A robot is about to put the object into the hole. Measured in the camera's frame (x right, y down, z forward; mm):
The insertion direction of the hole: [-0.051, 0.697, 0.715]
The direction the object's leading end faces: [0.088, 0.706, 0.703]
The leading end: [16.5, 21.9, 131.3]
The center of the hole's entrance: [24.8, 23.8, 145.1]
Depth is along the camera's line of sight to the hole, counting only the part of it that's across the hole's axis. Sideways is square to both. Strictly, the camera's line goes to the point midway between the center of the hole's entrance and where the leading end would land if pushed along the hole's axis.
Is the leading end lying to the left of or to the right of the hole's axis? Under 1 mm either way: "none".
Left

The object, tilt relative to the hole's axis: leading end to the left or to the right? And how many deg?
8 deg right

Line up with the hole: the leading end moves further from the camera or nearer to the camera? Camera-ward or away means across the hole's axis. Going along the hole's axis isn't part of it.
Further
